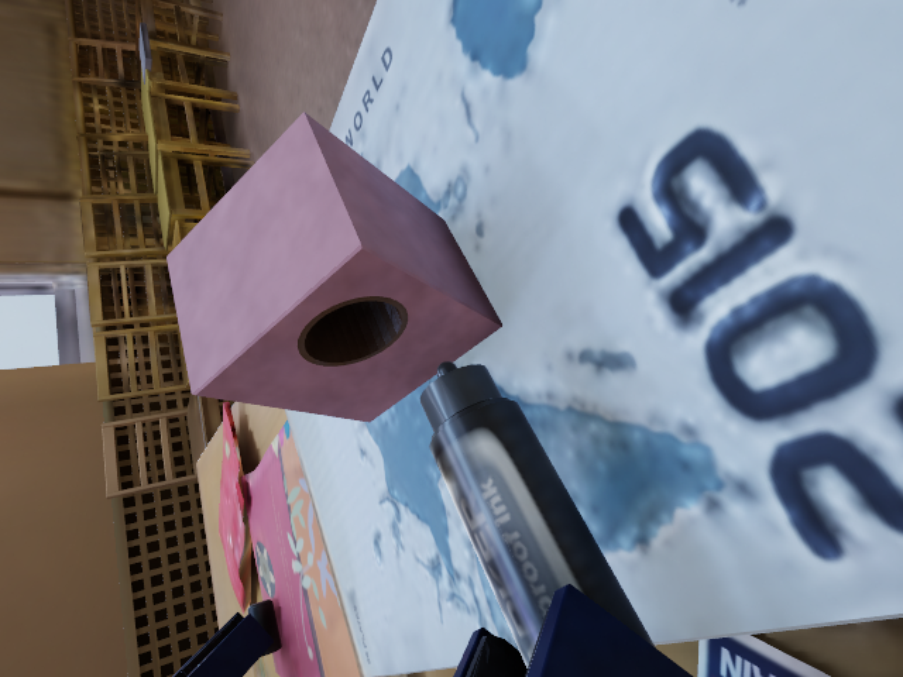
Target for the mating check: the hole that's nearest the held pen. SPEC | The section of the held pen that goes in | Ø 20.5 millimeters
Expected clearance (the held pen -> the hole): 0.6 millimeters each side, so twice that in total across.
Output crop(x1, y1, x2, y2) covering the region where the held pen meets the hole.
crop(230, 230, 650, 650)
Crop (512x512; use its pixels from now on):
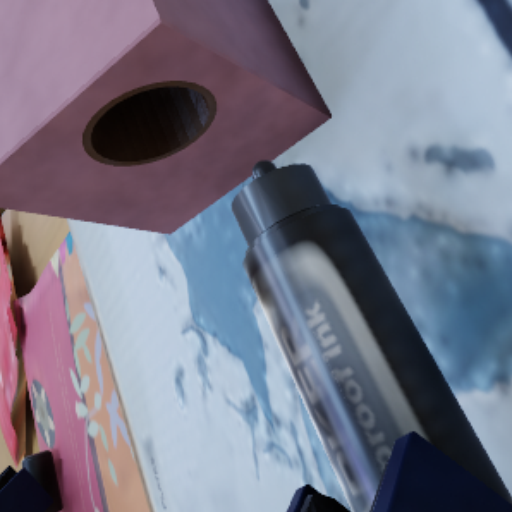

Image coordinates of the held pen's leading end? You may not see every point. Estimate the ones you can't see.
(259,162)

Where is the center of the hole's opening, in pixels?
(151,126)

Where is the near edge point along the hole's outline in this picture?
(134,94)

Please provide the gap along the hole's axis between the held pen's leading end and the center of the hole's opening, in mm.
12 mm

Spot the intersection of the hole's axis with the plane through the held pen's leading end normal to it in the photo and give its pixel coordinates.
(173,182)

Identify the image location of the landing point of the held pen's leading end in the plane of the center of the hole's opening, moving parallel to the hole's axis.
(235,110)

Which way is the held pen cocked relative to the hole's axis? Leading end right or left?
Left

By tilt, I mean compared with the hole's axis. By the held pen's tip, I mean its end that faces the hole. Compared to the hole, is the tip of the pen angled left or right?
Left.

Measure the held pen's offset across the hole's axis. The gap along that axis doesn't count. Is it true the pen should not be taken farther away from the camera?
Yes

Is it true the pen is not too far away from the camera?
No

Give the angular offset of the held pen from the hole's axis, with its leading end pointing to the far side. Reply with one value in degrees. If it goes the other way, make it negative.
-2

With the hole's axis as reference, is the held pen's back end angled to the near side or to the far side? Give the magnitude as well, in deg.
Far side, 2°

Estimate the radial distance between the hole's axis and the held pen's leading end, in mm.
16 mm
